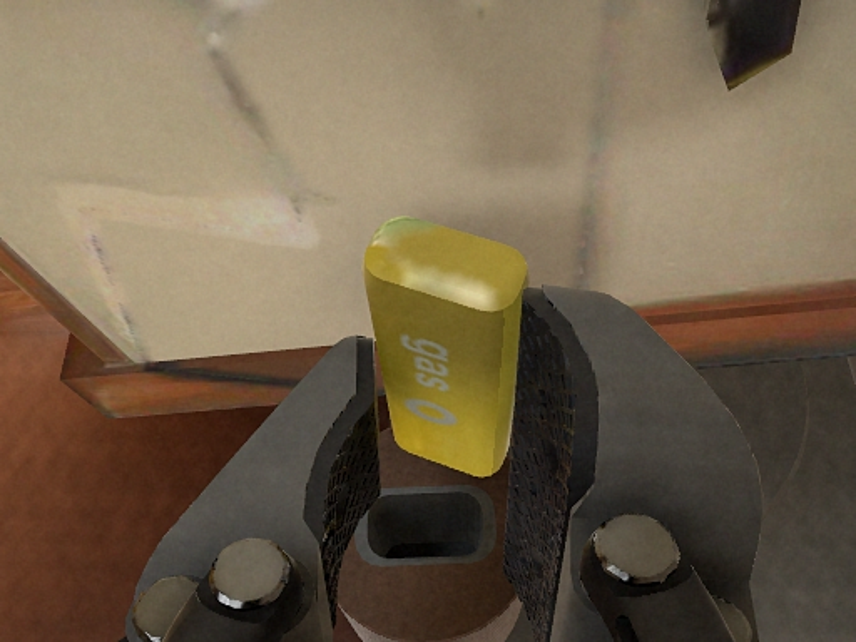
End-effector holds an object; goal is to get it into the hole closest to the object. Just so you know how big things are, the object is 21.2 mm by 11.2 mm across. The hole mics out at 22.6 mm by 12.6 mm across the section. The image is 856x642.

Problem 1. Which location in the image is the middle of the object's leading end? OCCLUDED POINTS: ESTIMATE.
x=451, y=441
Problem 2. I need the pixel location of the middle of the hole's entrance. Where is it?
x=425, y=524
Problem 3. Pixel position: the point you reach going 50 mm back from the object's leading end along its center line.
x=446, y=304
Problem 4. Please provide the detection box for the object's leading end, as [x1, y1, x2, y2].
[396, 405, 506, 479]
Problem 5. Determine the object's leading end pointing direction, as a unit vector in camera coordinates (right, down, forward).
[0.04, 0.50, 0.87]
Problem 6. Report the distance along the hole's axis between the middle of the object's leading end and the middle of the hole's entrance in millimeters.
13.6 mm
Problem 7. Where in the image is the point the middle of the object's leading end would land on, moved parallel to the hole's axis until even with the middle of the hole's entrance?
x=452, y=466
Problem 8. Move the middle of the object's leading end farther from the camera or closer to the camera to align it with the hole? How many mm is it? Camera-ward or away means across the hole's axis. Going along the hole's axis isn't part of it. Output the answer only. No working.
Closer, 11.2 mm
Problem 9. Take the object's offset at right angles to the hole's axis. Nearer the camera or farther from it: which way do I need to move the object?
Nearer the camera.
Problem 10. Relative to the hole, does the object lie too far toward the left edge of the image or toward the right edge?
It lies too far toward the right edge.
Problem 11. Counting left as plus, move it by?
6.6 mm
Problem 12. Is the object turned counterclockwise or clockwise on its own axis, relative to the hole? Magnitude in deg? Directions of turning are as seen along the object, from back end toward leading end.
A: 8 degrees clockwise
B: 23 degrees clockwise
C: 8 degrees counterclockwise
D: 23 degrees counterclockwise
B
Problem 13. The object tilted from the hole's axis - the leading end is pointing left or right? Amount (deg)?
0 degrees
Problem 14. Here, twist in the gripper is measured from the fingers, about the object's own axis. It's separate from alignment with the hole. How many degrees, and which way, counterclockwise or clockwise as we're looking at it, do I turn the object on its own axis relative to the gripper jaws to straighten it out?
20 degrees counterclockwise
